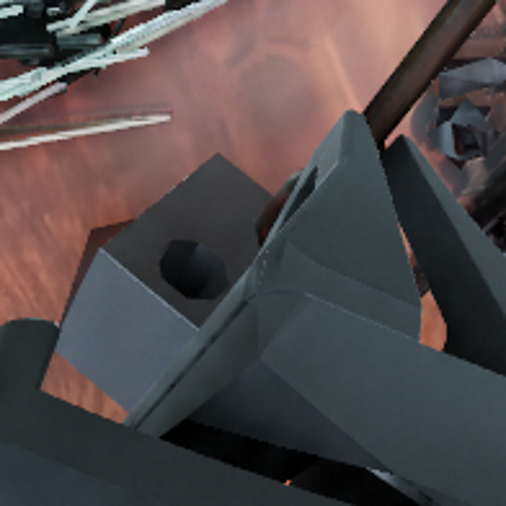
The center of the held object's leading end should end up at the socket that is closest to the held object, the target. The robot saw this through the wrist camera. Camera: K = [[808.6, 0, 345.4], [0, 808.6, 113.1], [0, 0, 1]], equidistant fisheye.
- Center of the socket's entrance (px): (193, 269)
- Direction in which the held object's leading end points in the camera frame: [-0.49, 0.65, 0.58]
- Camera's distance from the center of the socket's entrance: 21.3 cm
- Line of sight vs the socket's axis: 45°
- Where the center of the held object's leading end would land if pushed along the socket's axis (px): (235, 307)
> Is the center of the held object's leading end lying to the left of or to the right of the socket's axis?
Right
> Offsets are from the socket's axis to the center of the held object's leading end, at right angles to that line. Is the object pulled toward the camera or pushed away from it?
pulled
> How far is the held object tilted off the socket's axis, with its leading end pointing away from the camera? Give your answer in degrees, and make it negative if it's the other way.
+6
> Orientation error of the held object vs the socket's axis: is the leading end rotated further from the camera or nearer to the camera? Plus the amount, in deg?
6° further
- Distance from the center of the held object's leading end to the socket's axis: 15 mm
